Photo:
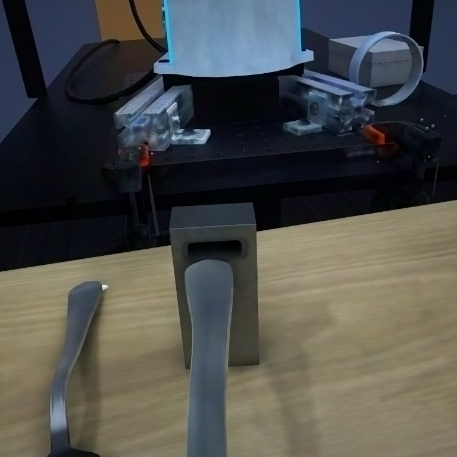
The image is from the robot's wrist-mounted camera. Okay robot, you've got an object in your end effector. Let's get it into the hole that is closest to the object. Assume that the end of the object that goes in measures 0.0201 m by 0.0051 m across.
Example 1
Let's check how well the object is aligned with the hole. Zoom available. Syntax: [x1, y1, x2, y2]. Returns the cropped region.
[90, 200, 290, 400]
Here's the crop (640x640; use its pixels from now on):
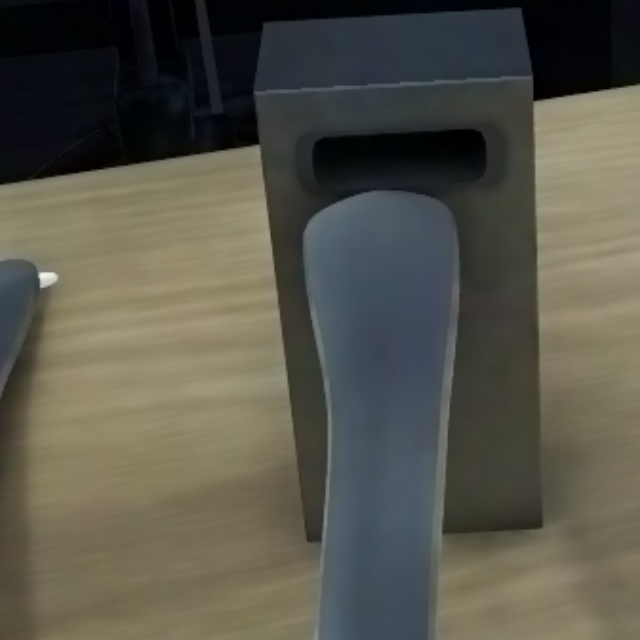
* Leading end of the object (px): (379, 199)
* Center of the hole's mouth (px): (399, 160)
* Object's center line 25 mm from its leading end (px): (381, 308)
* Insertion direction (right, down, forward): [-0.03, -0.47, 0.88]
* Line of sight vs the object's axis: 32°
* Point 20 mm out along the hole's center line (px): (401, 242)
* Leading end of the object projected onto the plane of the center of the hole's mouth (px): (379, 187)
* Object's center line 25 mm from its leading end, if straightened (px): (379, 308)
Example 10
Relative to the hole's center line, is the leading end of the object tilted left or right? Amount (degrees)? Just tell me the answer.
1° left
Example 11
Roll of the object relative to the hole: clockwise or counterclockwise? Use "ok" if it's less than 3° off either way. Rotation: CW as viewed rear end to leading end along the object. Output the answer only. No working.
ok
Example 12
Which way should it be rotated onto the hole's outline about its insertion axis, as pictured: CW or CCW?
CW
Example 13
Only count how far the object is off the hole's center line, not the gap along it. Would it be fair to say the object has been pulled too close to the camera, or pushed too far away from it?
pushed
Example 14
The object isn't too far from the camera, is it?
Yes, it is.
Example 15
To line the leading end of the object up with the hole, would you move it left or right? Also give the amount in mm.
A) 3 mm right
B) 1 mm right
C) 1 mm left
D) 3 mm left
A
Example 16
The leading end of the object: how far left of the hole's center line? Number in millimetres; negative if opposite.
3
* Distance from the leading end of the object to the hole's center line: 5 mm
